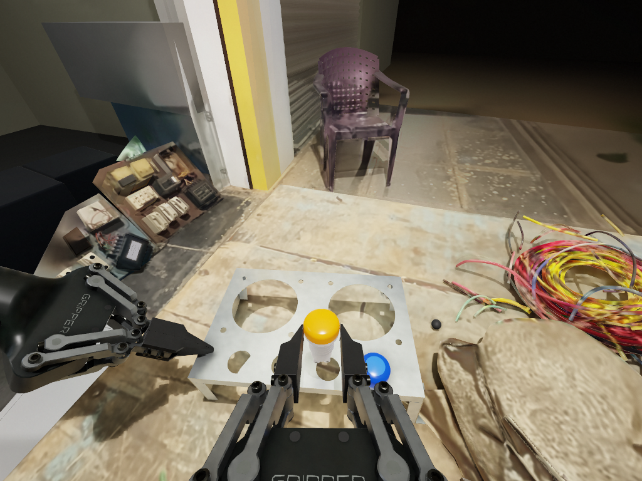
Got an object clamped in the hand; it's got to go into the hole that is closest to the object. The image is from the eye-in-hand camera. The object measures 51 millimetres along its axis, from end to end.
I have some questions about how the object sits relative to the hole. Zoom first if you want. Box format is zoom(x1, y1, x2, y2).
zoom(270, 310, 370, 410)
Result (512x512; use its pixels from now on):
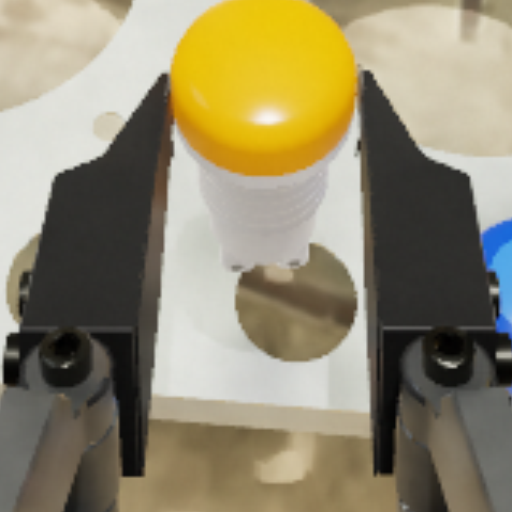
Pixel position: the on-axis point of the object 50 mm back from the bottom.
(263, 55)
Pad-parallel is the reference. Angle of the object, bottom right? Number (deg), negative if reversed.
0
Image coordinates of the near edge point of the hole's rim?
(296, 363)
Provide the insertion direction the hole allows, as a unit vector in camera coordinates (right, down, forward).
[0.01, 0.76, 0.65]
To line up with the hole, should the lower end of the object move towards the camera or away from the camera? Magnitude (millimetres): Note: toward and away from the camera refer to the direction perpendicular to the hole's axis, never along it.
Away, 0.1 mm
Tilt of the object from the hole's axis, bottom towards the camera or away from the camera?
Towards
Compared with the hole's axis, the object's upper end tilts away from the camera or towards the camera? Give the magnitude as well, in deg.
Away, 4°
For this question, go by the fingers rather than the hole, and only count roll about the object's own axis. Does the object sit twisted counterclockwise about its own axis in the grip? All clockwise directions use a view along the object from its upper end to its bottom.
Yes
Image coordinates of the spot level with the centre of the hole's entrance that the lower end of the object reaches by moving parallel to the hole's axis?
(263, 298)
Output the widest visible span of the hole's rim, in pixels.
125 px
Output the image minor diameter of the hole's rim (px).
122 px
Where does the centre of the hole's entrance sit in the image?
(296, 298)
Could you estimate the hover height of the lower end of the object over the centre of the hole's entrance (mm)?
21.1 mm
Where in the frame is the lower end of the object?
(262, 241)
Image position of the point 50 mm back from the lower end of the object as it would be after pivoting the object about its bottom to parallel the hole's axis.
(260, 73)
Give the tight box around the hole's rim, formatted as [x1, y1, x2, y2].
[235, 239, 357, 362]
